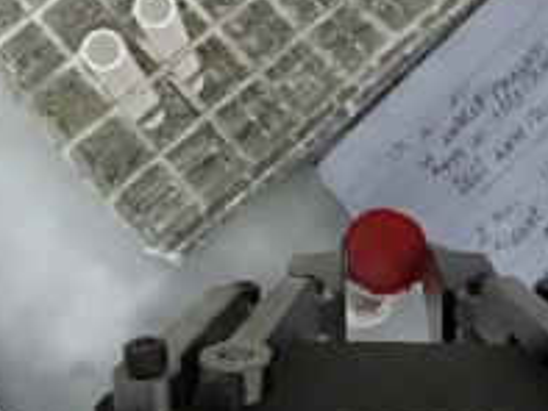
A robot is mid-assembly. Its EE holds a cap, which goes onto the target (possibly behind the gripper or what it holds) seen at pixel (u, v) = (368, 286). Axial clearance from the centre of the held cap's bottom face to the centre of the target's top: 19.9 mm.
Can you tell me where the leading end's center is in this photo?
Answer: (382, 257)
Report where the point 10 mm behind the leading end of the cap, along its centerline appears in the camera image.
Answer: (383, 252)
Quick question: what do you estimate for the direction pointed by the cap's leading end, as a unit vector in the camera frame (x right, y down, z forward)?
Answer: [0.08, 0.26, 0.96]
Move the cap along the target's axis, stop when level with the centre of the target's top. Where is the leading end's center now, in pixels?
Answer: (374, 261)
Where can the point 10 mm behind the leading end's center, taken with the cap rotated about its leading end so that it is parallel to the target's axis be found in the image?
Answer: (387, 254)
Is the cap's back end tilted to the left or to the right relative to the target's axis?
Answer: Left
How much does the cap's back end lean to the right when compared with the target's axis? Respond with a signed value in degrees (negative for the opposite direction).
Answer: -6
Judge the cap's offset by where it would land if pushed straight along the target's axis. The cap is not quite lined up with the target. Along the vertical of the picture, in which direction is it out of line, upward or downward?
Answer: Upward
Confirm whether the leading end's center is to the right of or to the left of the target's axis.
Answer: Right
